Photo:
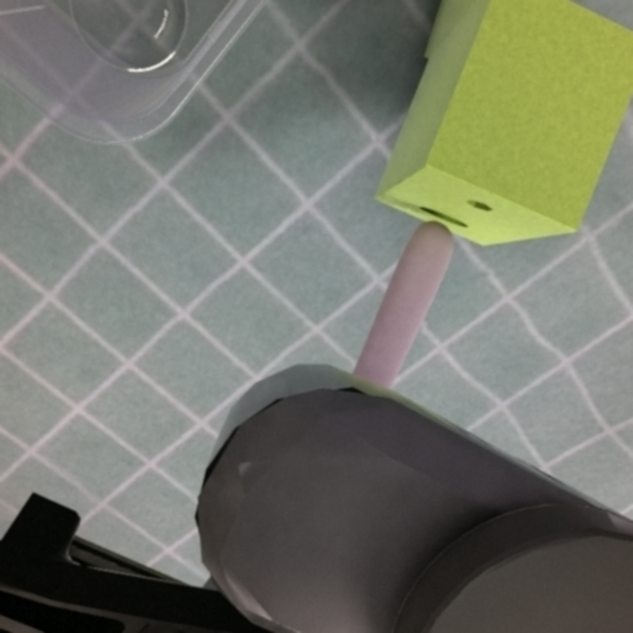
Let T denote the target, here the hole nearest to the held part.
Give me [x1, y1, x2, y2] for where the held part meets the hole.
[320, 190, 510, 380]
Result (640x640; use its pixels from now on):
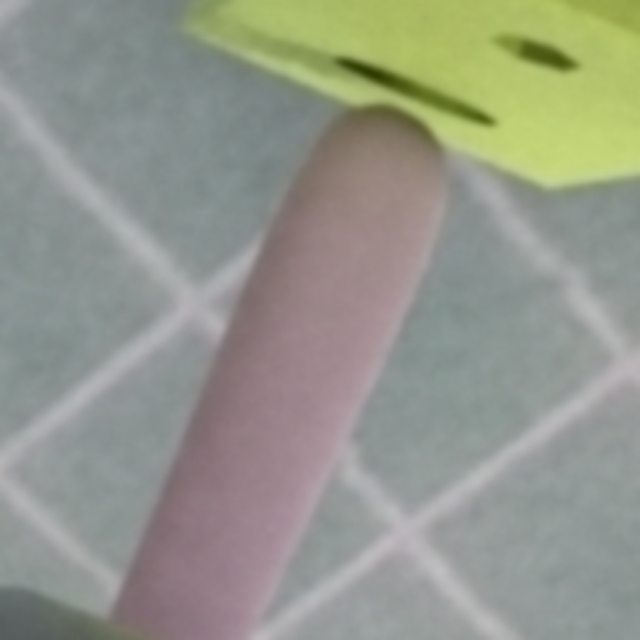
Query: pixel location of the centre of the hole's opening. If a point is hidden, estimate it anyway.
[415, 91]
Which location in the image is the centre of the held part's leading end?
[406, 112]
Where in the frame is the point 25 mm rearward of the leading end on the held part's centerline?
[309, 323]
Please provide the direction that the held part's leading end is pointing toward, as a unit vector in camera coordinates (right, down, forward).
[0.43, -0.88, 0.21]
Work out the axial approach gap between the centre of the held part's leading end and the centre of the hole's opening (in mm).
2.4
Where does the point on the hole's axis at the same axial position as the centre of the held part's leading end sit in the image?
[407, 113]
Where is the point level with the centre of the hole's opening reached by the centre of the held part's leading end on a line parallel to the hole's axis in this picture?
[415, 91]
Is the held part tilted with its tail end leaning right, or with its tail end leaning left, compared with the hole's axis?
left
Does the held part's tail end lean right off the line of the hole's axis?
no
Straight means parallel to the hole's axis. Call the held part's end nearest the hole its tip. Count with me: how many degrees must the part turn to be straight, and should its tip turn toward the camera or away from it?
13.4 degrees, toward the camera.
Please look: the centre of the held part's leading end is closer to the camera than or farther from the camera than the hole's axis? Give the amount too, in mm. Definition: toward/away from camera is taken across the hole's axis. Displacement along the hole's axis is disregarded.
0.2 mm closer
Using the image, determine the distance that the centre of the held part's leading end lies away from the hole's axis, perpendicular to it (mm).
0.2
